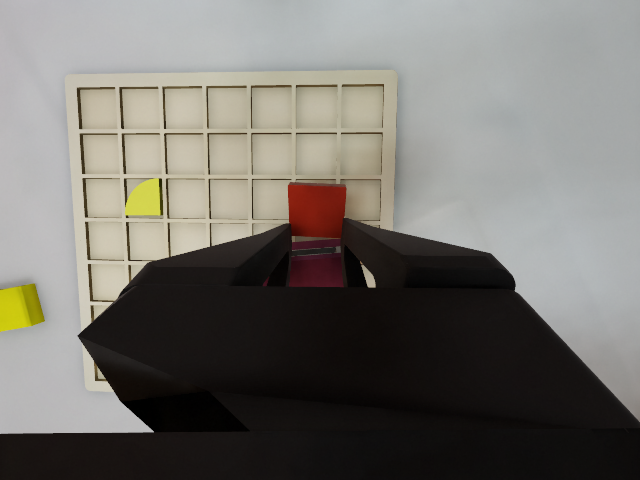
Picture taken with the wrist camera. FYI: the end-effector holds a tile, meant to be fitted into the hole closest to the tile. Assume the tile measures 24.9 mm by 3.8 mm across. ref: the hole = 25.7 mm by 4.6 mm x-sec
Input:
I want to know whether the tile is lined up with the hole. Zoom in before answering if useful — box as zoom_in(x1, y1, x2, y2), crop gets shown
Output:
zoom_in(240, 140, 380, 280)
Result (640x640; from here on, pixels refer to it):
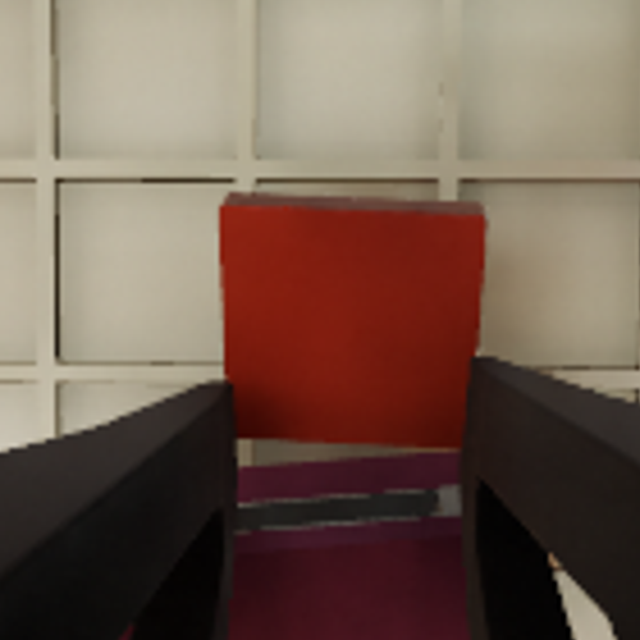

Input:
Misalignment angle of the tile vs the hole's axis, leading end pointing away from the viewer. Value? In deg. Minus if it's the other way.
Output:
0

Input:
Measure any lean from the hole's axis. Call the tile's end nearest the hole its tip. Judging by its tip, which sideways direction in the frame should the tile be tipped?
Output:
Right

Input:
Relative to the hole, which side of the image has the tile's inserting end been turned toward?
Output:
Left

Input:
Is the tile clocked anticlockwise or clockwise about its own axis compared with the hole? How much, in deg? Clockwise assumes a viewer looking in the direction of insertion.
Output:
9 degrees clockwise

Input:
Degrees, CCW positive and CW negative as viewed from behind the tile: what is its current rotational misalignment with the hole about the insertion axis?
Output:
-9°

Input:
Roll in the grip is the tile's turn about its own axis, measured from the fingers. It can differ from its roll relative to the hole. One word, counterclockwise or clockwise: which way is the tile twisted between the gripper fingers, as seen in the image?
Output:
clockwise

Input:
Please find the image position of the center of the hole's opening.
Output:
(321,511)

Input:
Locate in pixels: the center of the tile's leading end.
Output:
(349,435)

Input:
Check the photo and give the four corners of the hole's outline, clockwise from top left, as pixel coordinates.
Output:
(202,509), (437,490), (443,513), (201,533)

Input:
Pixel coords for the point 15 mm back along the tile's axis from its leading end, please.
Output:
(351,301)

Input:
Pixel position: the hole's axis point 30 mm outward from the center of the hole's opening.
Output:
(304,248)

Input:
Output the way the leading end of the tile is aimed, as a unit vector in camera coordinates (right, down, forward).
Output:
[-0.02, 0.86, 0.51]

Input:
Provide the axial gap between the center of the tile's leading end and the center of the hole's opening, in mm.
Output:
9.4

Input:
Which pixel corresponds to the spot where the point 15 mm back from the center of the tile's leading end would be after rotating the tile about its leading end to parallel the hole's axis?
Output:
(343,302)

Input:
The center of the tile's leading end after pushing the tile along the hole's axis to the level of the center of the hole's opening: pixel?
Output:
(353,511)

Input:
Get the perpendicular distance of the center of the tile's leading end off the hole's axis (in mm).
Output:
3.4
